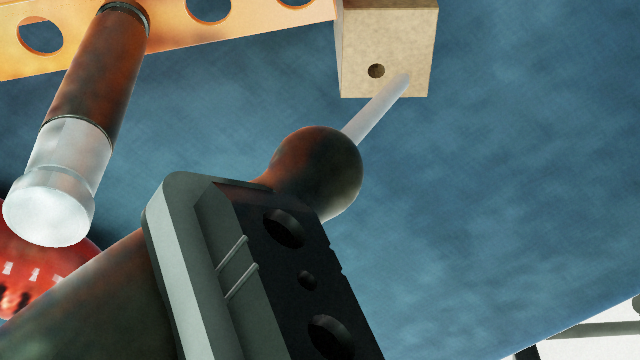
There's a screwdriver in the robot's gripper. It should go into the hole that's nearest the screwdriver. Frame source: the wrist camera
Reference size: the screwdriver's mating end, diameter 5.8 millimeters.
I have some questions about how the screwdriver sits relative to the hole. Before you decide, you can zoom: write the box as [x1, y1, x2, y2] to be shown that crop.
[350, 20, 480, 150]
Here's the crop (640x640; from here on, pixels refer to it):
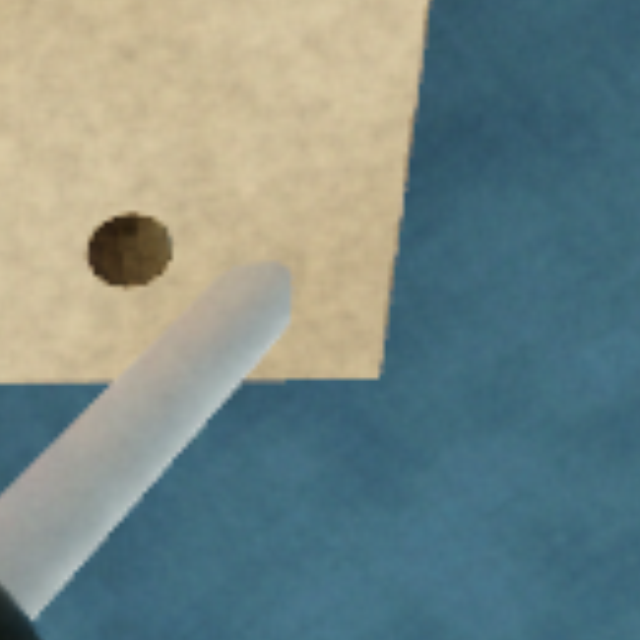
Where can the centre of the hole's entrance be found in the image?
(129, 251)
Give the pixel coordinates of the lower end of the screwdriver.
(274, 279)
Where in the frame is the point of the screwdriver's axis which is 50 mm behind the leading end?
(66, 503)
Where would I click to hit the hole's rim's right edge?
(173, 241)
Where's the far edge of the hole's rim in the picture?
(137, 287)
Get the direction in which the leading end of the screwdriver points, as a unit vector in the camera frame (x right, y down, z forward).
[0.34, -0.38, 0.86]
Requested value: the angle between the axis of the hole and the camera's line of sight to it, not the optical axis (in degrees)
32 deg
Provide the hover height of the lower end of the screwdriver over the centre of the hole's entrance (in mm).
13.3 mm
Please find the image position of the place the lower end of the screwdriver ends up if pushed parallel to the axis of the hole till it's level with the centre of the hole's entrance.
(250, 179)
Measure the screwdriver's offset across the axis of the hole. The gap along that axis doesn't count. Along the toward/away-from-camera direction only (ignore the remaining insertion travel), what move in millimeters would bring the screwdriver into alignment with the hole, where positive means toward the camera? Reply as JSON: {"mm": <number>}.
{"mm": -3.6}
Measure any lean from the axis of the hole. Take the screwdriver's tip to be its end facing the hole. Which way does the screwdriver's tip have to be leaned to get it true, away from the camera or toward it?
Toward
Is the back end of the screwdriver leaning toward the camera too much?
Yes
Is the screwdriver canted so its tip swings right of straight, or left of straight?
Right
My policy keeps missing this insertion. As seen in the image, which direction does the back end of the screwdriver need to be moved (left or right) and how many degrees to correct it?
Right, 17 degrees
